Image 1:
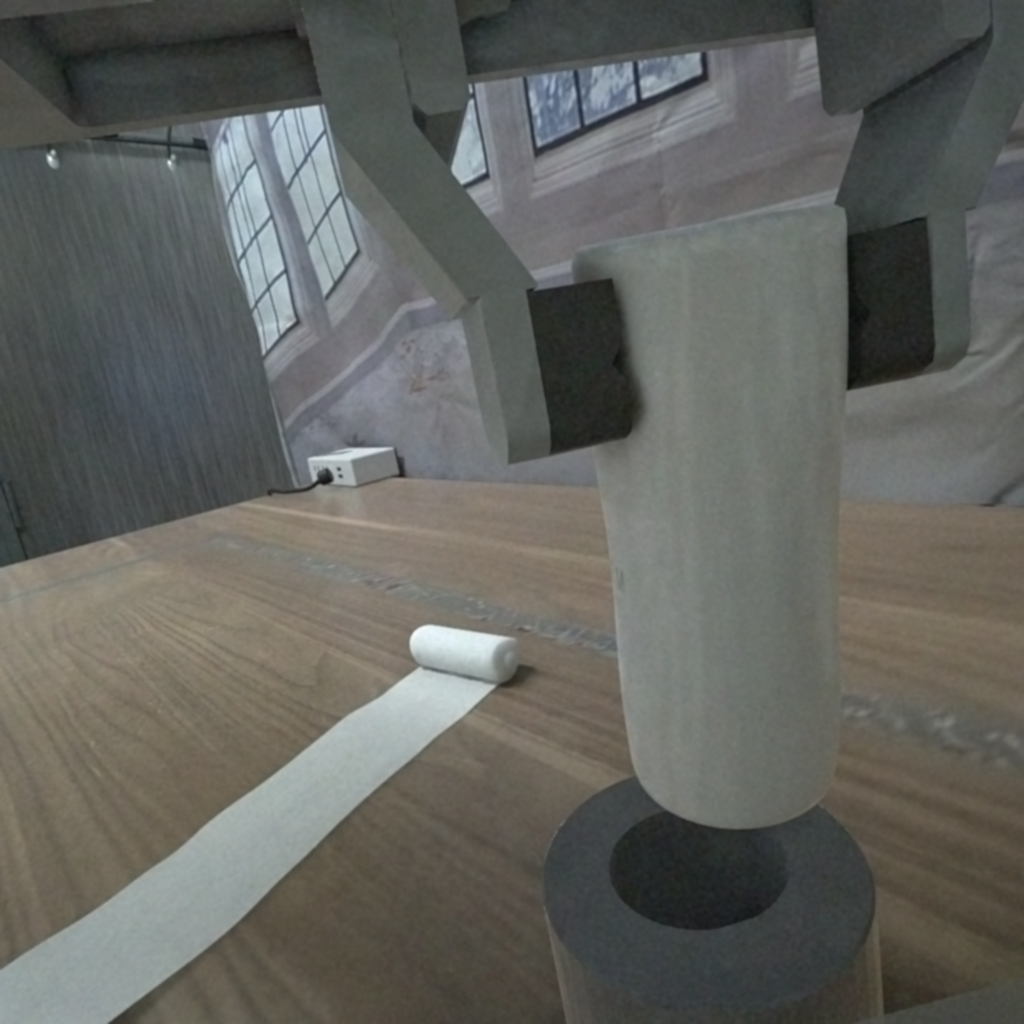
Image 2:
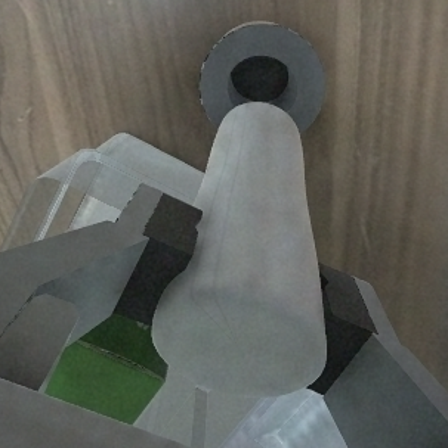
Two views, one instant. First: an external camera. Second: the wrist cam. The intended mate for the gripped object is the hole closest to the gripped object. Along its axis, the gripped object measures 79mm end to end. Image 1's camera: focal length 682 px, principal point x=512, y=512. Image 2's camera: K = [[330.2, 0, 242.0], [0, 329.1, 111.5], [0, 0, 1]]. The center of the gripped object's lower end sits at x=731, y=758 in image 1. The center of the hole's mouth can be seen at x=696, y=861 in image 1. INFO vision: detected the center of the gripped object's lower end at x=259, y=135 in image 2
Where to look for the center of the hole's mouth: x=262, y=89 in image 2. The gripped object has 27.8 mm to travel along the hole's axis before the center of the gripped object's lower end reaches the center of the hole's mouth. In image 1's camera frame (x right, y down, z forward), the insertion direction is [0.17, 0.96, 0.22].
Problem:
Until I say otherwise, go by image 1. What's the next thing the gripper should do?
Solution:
Swing the gripped object's tail end 2 deg left and 8 deg away from the camera, pivoting on its leading end. Move the gripped object 7.8 mm left and 9.7 mm away from the camera. Then push it straight in.
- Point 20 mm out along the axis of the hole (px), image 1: x=684, y=766
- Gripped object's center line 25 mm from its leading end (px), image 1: x=723, y=623
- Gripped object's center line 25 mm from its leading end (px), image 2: x=255, y=172
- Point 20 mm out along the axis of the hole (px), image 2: x=264, y=100
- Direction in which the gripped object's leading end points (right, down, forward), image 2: [0.09, -0.41, 0.91]
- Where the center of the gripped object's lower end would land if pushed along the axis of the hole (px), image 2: x=257, y=114
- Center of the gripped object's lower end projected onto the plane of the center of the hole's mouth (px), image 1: x=747, y=903

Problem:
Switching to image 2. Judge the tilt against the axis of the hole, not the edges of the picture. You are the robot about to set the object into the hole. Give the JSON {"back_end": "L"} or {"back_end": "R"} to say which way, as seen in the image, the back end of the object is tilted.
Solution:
{"back_end": "L"}

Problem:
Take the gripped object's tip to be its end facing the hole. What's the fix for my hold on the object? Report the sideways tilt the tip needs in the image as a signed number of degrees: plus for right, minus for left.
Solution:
-6°
